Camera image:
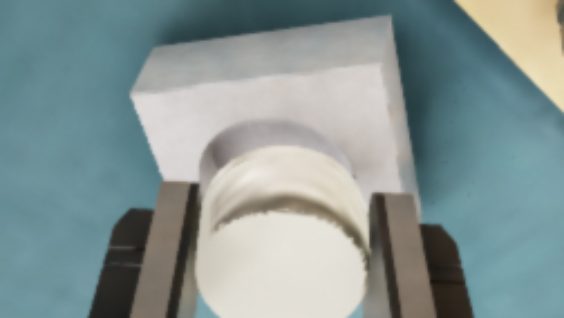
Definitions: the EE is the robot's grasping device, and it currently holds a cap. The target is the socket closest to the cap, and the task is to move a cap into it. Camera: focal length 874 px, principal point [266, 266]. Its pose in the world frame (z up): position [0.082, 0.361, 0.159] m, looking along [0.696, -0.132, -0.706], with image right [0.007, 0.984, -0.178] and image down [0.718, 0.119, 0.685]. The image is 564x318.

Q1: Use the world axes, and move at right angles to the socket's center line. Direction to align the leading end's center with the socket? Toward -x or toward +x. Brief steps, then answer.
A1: Move to the right ≈ -2.7 mm, along [0.19, 0.98, 0.00]
Move further from the camera ≈ 8.7 mm, along [0.98, -0.19, 0.00]
x: -2.7 × 0.19 + 8.7 × 0.98 = 8.0 mm
Final answer: +x

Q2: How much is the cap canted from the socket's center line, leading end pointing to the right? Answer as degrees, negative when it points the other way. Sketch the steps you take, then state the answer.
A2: Leading end at [283, 212]
10 mm back along its center line: [283, 246]
If it were straight, that would be at [274, 248]
The difference has a component of 7.8 px to the right
At about 5.61 px/mm, that's 7.8 / 5.61 = 1.4 mm
Its back end leans asin(1.4 / 10) = 8° that way, so its leading end points to the left
Final answer: -8

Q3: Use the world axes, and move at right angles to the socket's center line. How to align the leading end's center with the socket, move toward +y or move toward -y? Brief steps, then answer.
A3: Move to the right ≈ -2.7 mm, along [0.19, 0.98, 0.00]
Move further from the camera ≈ 8.7 mm, along [0.98, -0.19, 0.00]
y: -2.7 × 0.98 + 8.7 × -0.19 = -4.3 mm
Final answer: -y

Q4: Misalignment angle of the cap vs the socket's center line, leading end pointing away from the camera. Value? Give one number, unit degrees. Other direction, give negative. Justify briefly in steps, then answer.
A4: Leading end at [283, 212]
10 mm back along its center line: [283, 246]
If it were straight, that would be at [274, 248]
The difference has a component of 3.8 px nearer to the camera
At about 4.06 px/mm, that's 3.8 / 4.06 = 0.9 mm
Its back end leans asin(0.9 / 10) = 5° that way, so its leading end points further from the camera
Final answer: +5

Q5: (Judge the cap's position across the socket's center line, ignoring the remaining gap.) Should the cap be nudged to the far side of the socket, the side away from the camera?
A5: Yes

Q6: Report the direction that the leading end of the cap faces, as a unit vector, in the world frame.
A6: [0.06, -0.15, -0.99]

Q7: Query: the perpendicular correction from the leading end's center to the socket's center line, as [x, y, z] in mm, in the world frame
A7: [8.0, -4.3, 0.0]

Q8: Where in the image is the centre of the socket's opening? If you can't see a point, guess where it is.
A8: [276, 185]

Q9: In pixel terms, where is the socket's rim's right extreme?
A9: [353, 205]

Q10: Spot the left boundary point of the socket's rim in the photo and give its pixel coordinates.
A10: [198, 164]

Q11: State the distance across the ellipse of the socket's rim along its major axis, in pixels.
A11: 160

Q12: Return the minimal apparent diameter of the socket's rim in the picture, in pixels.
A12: 123

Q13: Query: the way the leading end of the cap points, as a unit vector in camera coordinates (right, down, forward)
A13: [0.02, -0.65, 0.76]

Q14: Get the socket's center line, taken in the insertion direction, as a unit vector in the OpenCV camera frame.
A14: [0.18, -0.69, 0.71]

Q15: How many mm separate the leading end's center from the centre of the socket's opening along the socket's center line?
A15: 17.5 mm

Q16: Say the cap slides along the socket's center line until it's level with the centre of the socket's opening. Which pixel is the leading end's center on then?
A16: [297, 156]

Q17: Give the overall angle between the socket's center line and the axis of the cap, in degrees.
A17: 10
